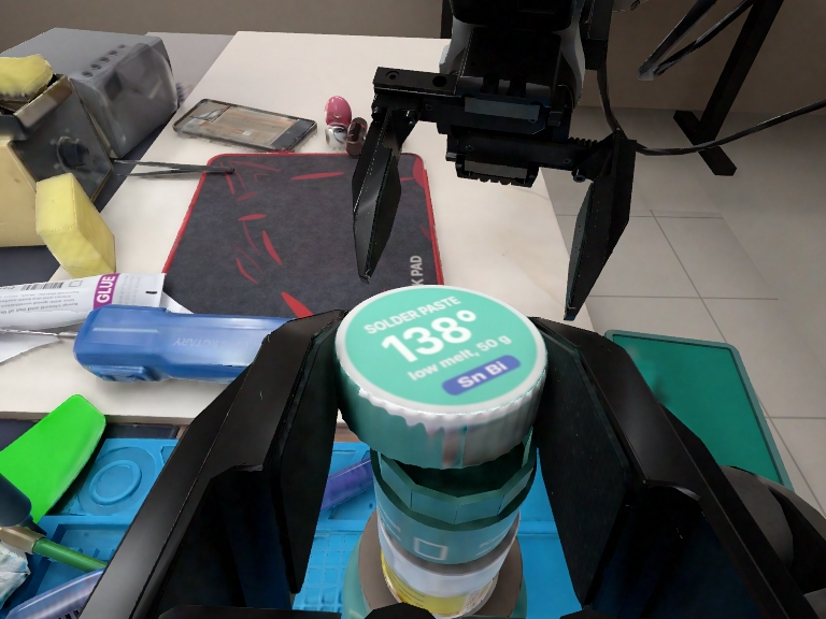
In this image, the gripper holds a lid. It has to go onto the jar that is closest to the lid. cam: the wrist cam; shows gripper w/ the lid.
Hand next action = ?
Tilt the lid's top 12 degrees toward the viewer, pivoting on its leading end. Shift the lid 4.8 mm to the right and 2.8 mm toward the viewer. Then slide it straight on.
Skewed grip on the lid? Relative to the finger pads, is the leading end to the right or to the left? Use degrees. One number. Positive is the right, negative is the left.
-1
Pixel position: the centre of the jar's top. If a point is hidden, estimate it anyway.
[456, 423]
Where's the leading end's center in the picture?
[436, 388]
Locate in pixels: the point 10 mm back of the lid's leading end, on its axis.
[440, 347]
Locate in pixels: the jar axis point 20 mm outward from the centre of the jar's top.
[467, 359]
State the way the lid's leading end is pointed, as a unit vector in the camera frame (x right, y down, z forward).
[-0.04, 0.83, 0.56]
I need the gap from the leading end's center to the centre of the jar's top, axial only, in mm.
6.6 mm
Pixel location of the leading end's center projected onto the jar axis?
[459, 404]
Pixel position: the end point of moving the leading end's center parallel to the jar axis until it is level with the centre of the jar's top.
[434, 407]
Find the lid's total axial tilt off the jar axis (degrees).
12 degrees
